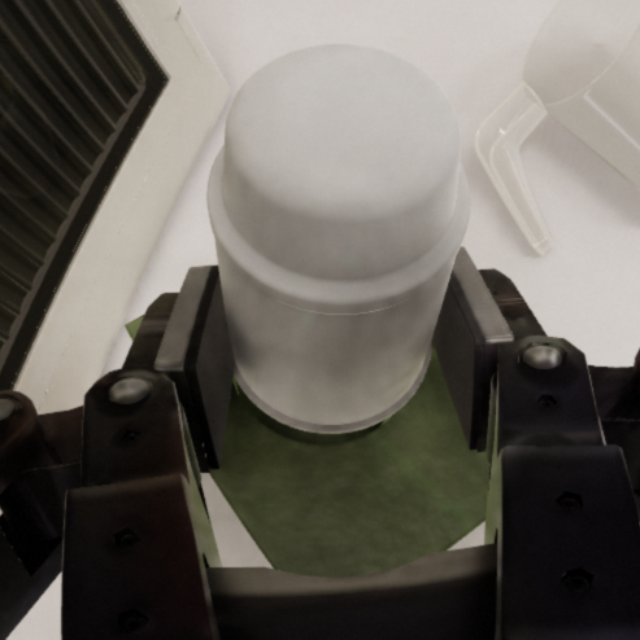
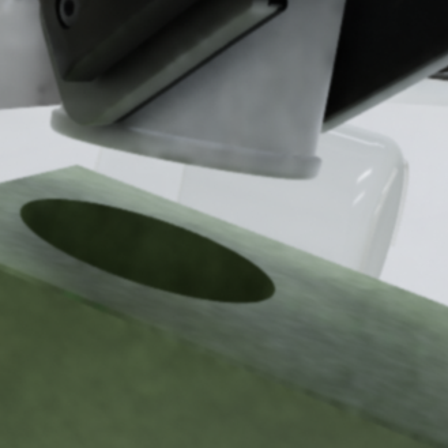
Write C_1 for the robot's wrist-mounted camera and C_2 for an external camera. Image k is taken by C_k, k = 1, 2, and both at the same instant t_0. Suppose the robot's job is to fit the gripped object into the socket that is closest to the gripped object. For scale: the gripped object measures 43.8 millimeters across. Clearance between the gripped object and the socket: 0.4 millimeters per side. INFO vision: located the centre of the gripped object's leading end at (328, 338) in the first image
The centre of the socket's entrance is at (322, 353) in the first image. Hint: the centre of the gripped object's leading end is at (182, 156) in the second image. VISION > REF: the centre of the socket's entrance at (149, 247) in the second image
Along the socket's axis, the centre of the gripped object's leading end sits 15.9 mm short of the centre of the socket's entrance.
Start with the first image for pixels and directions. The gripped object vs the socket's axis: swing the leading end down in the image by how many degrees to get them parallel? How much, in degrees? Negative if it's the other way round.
-7.7

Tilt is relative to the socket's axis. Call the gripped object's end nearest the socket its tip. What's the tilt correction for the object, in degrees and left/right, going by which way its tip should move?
1.5° left

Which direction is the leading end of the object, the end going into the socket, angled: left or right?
right

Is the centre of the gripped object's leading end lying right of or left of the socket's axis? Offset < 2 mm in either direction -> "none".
none

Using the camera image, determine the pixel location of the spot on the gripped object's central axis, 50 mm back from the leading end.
(342, 202)

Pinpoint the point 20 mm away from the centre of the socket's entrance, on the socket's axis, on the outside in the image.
(327, 330)

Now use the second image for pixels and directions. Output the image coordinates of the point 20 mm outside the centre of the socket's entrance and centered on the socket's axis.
(186, 129)

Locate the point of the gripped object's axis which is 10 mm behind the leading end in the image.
(195, 92)

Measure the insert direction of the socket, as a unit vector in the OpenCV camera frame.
[-0.29, 0.87, 0.41]

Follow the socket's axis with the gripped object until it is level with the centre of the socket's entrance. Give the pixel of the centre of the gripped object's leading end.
(152, 248)

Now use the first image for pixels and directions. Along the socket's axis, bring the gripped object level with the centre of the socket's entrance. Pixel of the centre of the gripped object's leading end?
(324, 355)

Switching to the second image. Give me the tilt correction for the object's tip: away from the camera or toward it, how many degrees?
Away from the camera, 4.8°
